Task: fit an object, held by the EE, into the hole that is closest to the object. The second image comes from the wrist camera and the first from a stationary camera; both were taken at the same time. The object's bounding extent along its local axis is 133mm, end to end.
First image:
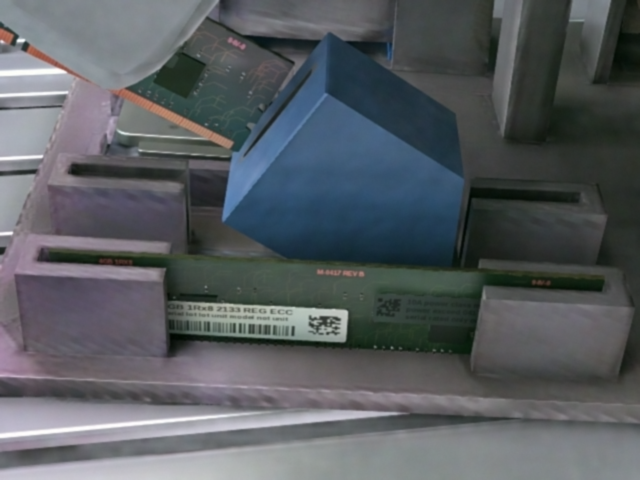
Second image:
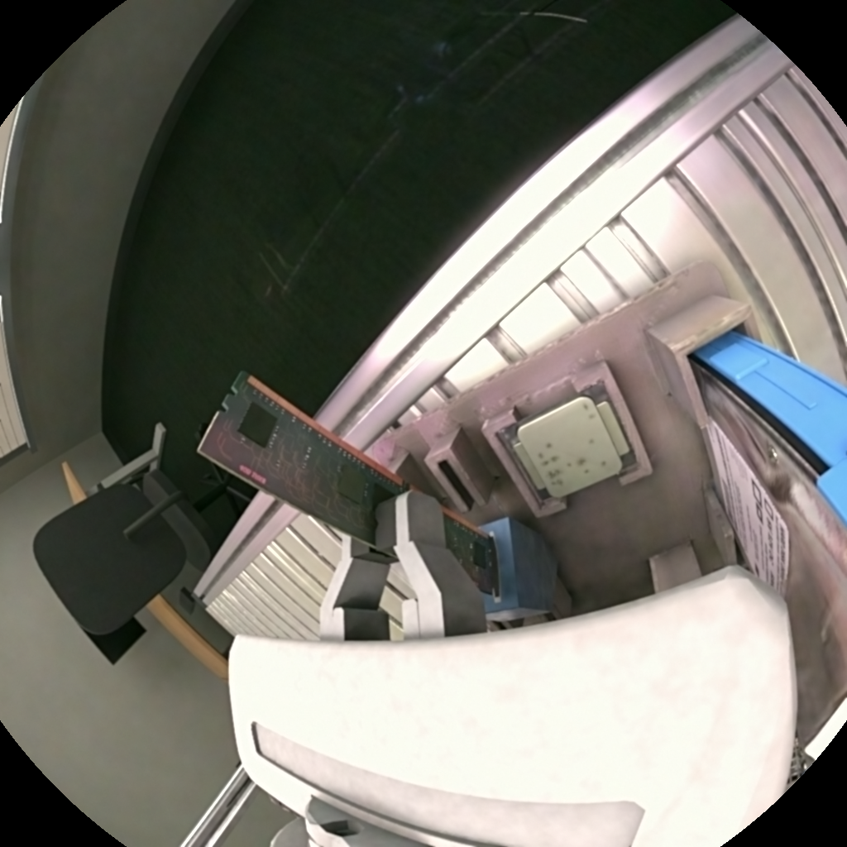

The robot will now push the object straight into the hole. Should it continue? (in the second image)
No. Tilt the object's tail end 4° toward the bottom of the picture and 3° toward the viewer, pivoting on its leading end. Then slide it straight in.
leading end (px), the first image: (265, 109)
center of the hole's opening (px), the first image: (276, 115)
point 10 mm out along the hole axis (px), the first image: (243, 95)
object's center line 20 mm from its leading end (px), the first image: (195, 73)
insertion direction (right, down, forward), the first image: [0.82, 0.47, 0.33]
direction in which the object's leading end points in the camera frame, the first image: [0.87, 0.41, 0.29]
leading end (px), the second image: (491, 564)
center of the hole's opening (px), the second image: (494, 566)
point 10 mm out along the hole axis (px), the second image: (483, 562)
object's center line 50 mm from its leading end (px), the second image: (421, 529)
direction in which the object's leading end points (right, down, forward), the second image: [0.65, 0.54, 0.54]
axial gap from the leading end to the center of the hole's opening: 3.3 mm
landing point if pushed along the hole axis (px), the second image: (494, 565)
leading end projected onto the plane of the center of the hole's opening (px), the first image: (276, 115)
